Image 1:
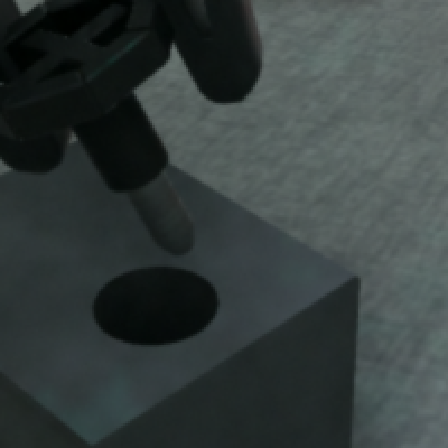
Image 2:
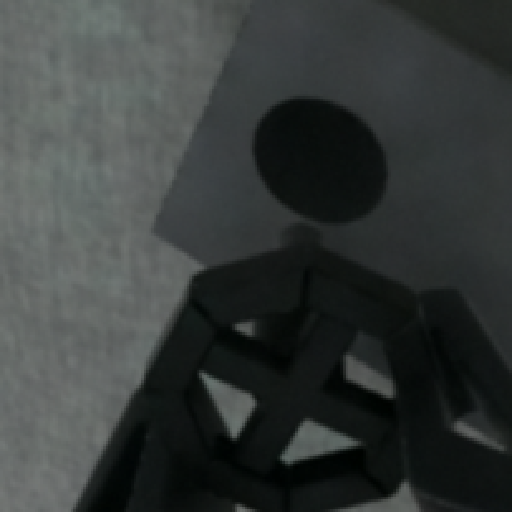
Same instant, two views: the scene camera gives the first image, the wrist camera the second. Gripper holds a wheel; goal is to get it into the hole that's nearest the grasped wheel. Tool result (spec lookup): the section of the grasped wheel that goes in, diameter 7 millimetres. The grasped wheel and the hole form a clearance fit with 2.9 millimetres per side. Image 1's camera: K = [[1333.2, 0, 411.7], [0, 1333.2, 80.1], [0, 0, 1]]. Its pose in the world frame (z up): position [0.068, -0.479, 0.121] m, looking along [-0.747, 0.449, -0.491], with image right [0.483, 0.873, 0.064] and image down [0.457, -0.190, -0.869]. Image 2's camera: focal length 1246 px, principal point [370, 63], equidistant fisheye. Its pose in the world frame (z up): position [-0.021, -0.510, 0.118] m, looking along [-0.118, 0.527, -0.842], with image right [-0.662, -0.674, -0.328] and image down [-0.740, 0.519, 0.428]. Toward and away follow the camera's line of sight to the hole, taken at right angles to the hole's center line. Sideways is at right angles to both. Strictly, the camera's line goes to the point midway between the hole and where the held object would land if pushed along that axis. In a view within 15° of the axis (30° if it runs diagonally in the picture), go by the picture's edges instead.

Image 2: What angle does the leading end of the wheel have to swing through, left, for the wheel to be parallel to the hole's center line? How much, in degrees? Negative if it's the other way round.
-13
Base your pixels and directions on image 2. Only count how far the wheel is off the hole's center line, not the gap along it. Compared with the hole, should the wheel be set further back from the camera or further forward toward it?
Further forward
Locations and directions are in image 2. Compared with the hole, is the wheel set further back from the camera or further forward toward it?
Further back
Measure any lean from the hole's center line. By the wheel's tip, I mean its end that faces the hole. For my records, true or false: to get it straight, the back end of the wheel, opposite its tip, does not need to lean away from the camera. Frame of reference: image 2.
False
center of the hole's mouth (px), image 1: [156, 304]
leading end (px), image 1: [183, 248]
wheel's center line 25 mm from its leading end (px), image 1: [74, 61]
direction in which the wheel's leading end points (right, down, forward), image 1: [0.33, 0.79, 0.52]
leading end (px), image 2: [300, 234]
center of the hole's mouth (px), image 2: [319, 162]
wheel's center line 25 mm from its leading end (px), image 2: [296, 383]
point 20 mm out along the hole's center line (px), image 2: [224, 292]
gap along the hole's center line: 3 mm
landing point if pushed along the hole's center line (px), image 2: [314, 215]
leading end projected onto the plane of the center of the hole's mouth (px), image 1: [184, 273]
